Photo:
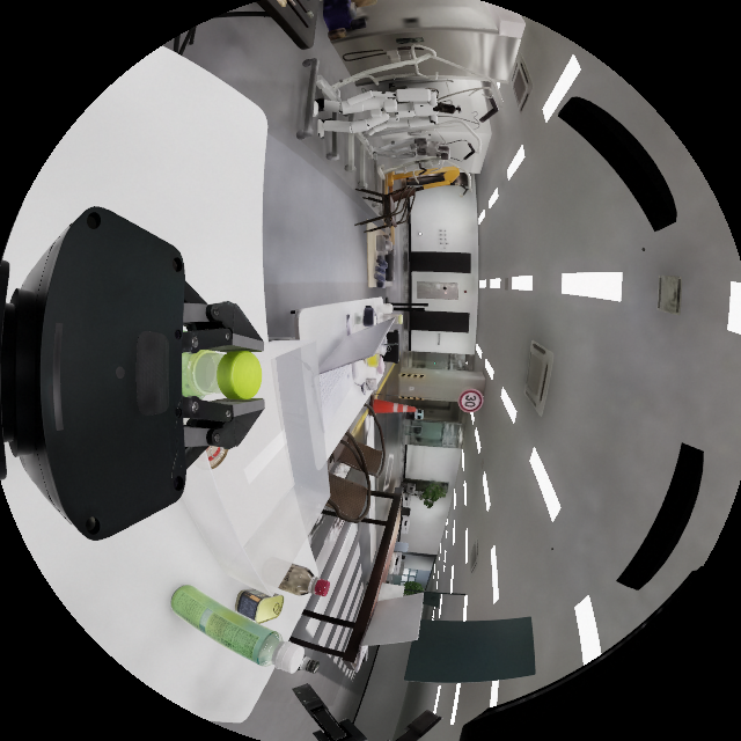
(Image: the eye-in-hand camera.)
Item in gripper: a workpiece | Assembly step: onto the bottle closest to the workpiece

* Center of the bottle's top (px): [219, 373]
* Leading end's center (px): [234, 375]
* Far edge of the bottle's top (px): [232, 374]
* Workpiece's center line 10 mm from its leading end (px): [245, 375]
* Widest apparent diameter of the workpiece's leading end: 49 px
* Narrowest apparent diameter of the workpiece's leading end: 33 px
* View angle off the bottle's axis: 45 deg
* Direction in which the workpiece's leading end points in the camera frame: [-0.96, 0.02, 0.27]
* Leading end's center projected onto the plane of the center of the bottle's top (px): [221, 374]
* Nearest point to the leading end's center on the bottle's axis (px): [232, 374]

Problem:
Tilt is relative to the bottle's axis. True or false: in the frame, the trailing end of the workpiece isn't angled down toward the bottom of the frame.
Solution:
True

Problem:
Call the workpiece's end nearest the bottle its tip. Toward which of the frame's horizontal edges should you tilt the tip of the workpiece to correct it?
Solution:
Toward the top edge

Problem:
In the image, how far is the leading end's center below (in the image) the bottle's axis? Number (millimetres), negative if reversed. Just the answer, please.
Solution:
0.4

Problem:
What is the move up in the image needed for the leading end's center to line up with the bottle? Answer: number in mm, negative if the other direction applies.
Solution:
0.4

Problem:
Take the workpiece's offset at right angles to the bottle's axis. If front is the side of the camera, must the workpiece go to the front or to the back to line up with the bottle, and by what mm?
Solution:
To the front, 1.9 mm.

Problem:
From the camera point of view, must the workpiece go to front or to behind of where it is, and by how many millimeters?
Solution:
To front, 1.9 mm
